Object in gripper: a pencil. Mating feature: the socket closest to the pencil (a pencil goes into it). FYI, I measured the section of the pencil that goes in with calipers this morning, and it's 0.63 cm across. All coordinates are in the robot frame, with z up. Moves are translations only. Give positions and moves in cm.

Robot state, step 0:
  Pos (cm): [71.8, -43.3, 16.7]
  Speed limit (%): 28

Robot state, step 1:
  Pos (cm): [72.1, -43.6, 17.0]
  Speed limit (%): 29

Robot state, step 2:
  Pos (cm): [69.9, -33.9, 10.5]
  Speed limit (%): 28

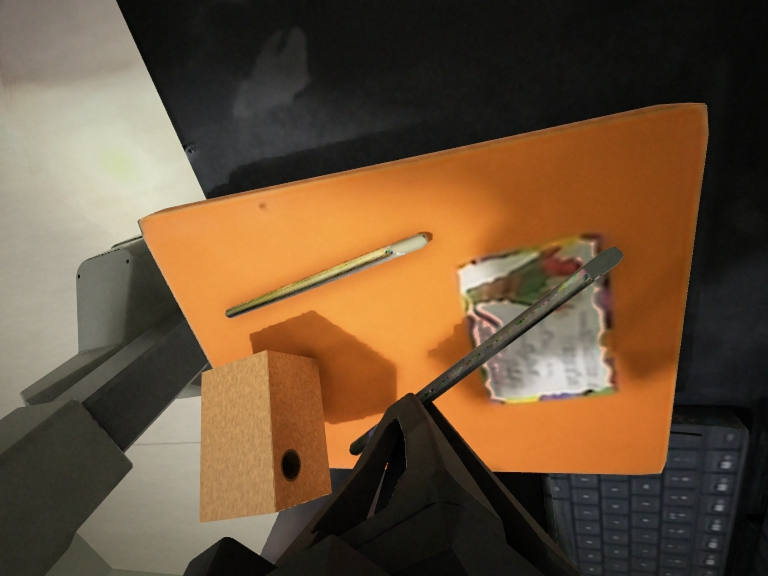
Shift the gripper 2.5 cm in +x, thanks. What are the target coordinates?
[72.4, -33.9, 10.5]
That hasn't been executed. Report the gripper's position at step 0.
[71.8, -43.3, 16.7]
